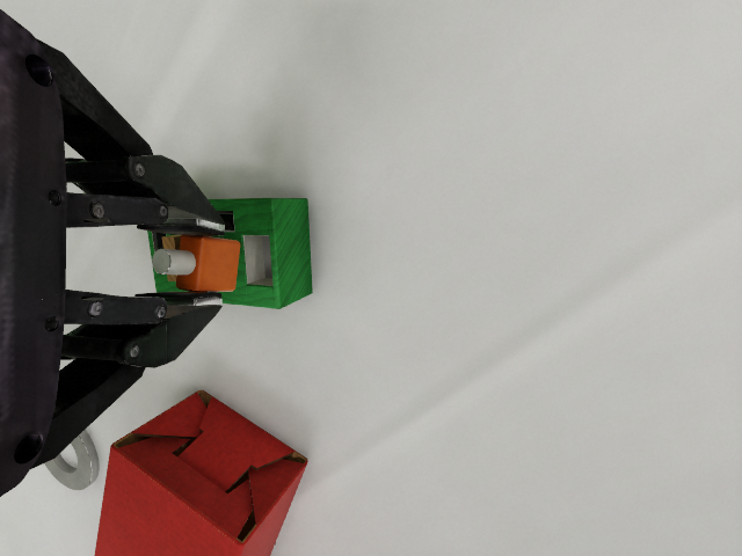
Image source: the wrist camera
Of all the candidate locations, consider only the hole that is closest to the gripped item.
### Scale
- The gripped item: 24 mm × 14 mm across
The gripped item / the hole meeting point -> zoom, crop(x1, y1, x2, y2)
crop(140, 170, 310, 340)
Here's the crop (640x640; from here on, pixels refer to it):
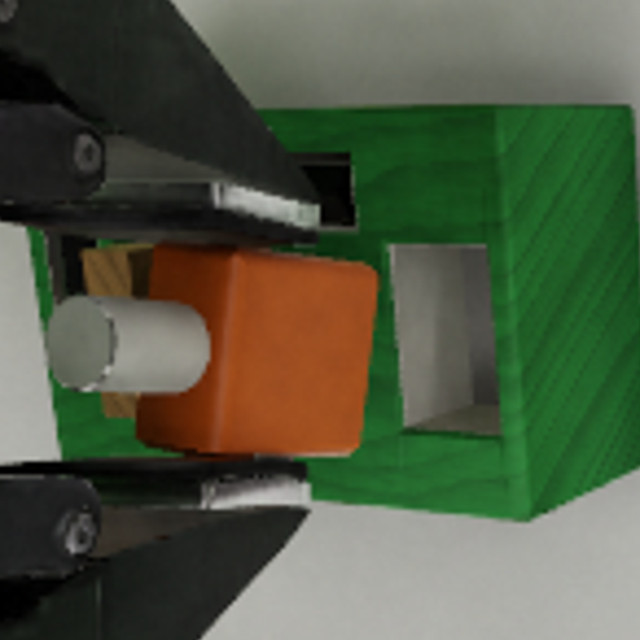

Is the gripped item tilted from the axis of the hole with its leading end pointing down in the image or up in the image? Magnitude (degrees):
down, 12°

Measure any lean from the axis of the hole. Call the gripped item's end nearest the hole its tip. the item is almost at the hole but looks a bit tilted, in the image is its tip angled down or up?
its tip is angled down.

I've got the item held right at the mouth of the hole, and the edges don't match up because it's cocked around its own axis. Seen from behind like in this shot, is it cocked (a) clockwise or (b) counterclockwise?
a

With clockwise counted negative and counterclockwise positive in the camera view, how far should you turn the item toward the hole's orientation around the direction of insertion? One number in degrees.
+5°

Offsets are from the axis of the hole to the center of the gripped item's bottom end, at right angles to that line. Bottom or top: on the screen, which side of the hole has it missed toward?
top

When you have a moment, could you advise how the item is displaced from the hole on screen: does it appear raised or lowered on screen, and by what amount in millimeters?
Raised, 1.3 mm

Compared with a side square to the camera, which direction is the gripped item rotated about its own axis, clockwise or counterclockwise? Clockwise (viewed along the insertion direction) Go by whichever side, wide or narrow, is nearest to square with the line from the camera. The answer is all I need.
clockwise

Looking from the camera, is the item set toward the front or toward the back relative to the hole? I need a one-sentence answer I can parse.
It is set toward the back.

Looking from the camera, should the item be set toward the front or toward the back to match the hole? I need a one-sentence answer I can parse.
It should be set toward the front.
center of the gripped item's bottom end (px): (336, 355)
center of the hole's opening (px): (441, 340)
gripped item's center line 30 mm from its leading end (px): (129, 345)
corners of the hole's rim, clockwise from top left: (383, 241), (485, 243), (500, 438), (400, 430)
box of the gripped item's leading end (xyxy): [286, 260, 387, 452]
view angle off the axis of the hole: 39°
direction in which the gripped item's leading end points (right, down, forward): [0.36, 0.00, 0.93]
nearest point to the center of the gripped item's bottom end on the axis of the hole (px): (360, 359)
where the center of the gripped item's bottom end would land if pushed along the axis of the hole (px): (418, 336)
